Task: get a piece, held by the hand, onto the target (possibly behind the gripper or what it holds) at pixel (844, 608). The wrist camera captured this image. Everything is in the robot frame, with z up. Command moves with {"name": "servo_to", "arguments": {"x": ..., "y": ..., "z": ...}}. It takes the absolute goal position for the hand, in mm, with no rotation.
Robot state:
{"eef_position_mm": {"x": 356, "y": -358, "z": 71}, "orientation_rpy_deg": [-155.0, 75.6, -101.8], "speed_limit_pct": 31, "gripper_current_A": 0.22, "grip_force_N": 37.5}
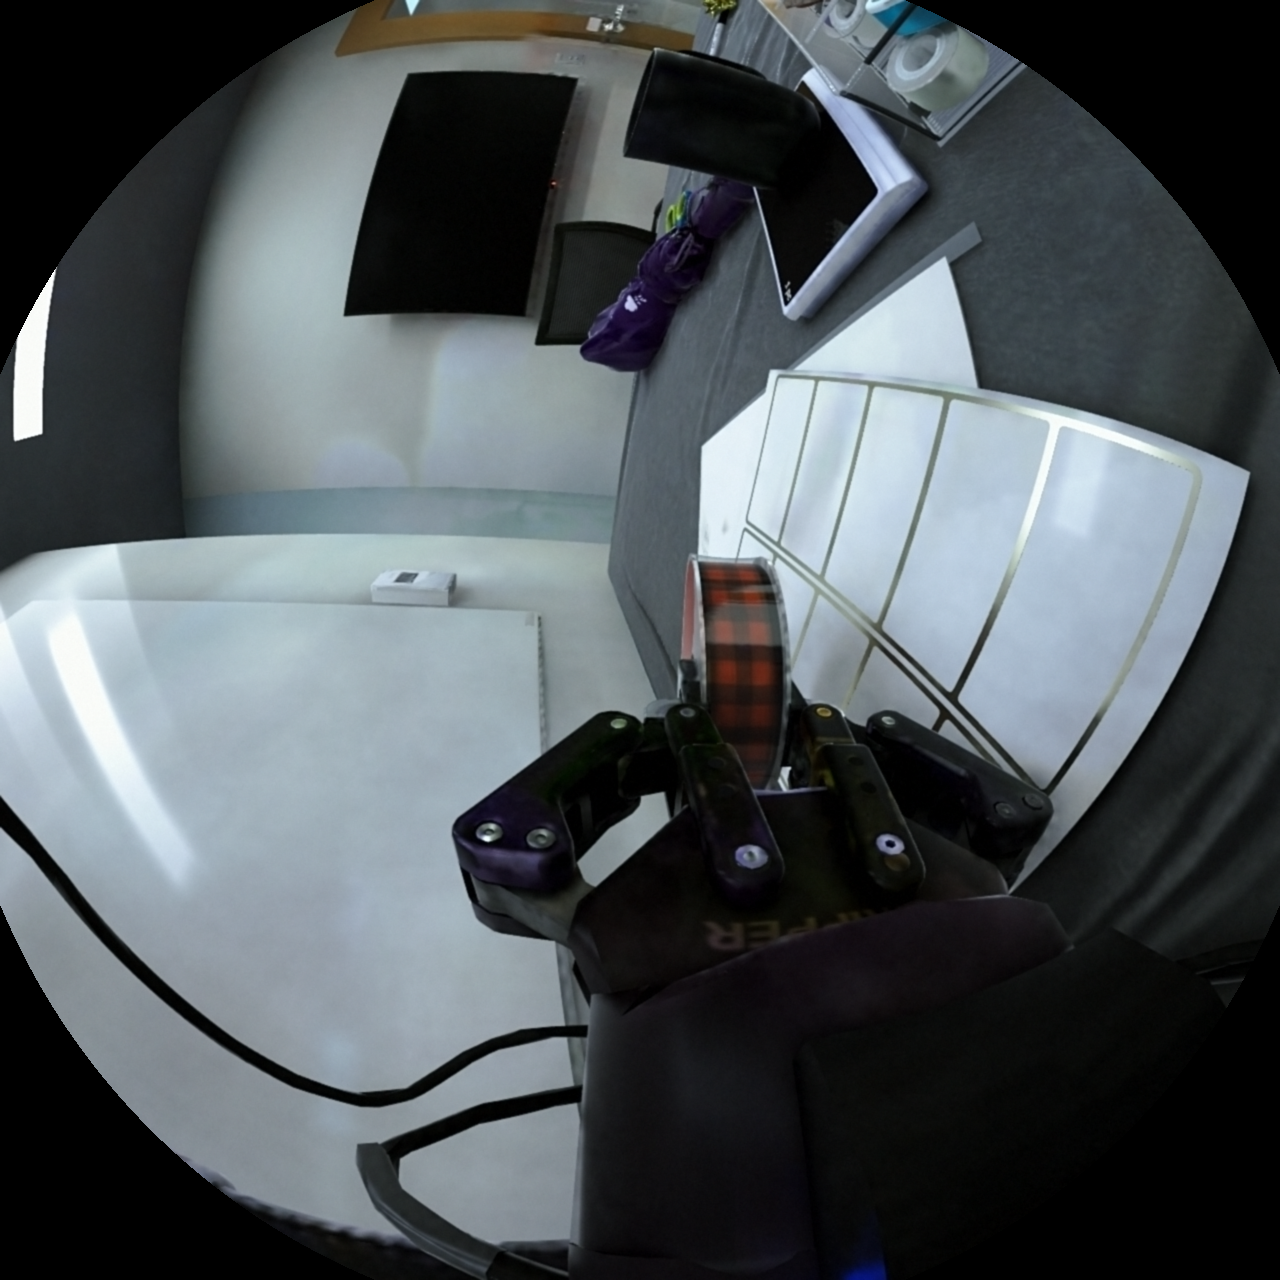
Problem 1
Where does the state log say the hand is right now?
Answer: {"x": 356, "y": -358, "z": 71}
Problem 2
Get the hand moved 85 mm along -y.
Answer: {"name": "servo_to", "arguments": {"x": 356, "y": -443, "z": 71}}
